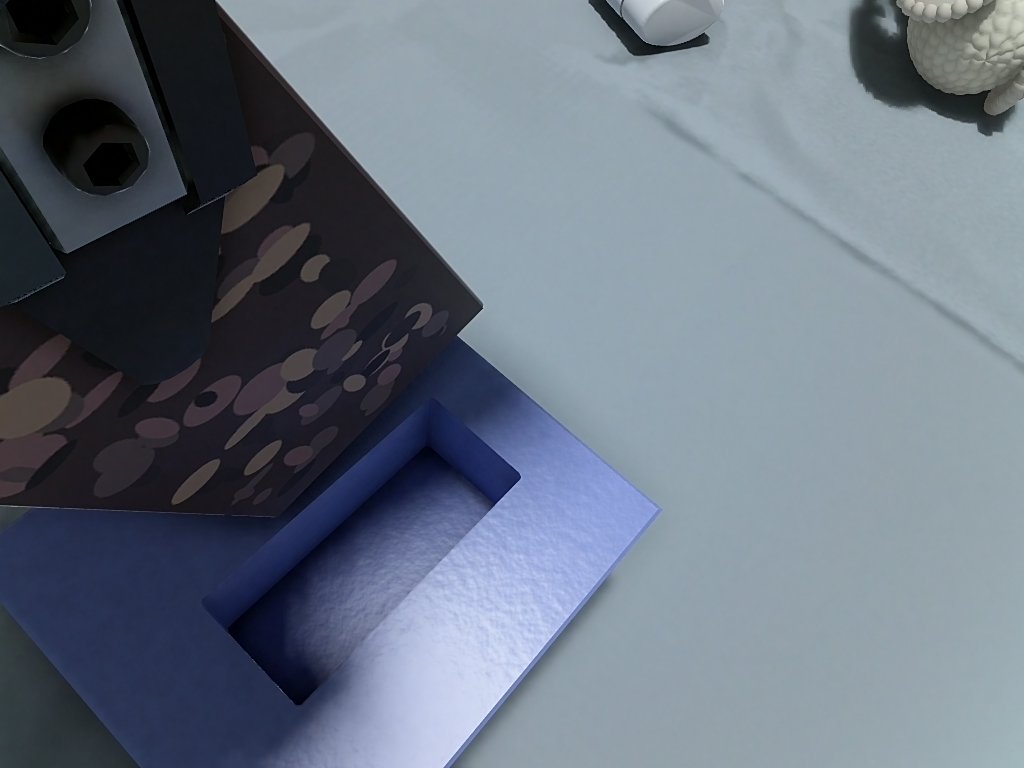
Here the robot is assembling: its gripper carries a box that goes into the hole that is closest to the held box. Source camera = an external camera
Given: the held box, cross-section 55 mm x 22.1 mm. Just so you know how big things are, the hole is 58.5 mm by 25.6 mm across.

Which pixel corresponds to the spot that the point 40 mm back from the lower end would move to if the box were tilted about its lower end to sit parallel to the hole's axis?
[329, 235]
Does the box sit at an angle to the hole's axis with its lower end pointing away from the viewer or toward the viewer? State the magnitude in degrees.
away, 14 deg
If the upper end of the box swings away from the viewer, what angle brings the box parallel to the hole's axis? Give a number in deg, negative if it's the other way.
+14
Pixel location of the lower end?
[344, 373]
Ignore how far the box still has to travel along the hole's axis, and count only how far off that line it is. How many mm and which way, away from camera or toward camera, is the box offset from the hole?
27 mm away from the camera.
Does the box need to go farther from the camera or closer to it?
Closer to the camera, by 27 mm.
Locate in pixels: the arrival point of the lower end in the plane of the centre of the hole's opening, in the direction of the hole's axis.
[348, 408]
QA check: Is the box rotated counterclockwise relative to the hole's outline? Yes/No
No
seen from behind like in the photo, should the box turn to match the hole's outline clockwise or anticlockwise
anticlockwise
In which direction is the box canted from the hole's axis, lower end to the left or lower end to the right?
right
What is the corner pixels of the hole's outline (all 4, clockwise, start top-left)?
[198, 602], [432, 396], [523, 476], [297, 708]
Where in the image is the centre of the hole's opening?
[372, 534]
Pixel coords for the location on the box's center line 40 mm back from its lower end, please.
[219, 313]
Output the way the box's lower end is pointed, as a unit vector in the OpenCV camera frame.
[0.22, 0.19, 0.96]
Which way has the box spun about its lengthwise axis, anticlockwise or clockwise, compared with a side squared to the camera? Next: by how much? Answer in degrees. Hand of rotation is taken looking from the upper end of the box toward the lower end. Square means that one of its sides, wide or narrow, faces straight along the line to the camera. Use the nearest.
clockwise, 20 deg
